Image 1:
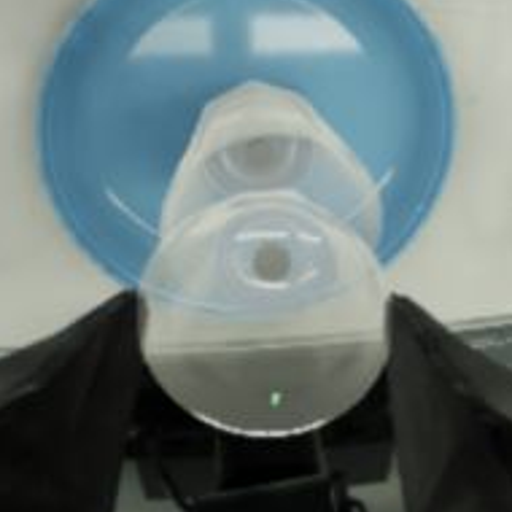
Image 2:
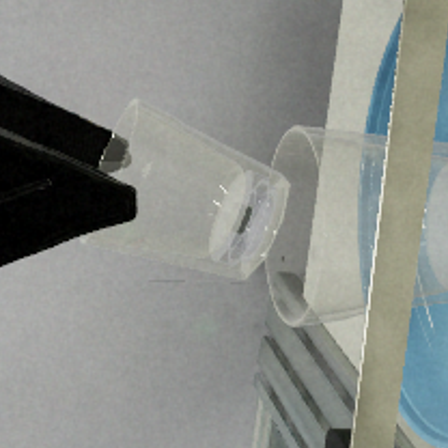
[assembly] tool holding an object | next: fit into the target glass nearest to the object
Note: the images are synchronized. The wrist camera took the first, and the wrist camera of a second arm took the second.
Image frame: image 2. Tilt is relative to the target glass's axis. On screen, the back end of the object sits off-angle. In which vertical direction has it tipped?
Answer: Up
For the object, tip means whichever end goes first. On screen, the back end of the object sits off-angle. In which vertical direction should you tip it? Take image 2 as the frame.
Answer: Down
